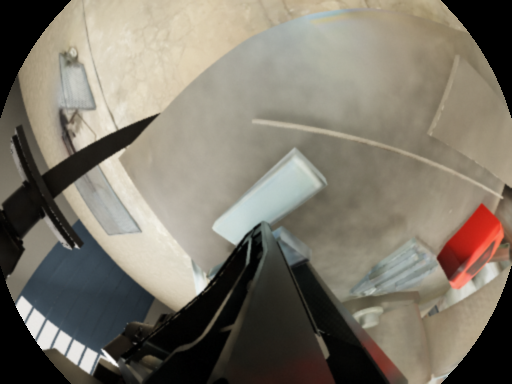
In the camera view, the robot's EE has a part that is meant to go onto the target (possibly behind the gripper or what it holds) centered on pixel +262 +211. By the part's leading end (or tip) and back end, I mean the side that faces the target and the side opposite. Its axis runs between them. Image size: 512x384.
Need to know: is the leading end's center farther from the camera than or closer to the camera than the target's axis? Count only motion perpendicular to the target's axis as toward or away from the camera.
farther

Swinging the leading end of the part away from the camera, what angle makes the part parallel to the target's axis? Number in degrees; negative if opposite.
1

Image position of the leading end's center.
(251, 262)

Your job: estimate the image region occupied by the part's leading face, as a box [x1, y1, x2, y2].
[209, 225, 312, 283]

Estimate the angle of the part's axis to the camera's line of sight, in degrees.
58°

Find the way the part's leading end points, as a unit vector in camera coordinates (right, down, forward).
[0.23, -0.54, 0.81]

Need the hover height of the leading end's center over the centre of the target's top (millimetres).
9.8 mm

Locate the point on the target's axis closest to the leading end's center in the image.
(259, 226)

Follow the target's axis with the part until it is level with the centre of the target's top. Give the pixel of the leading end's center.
(254, 248)
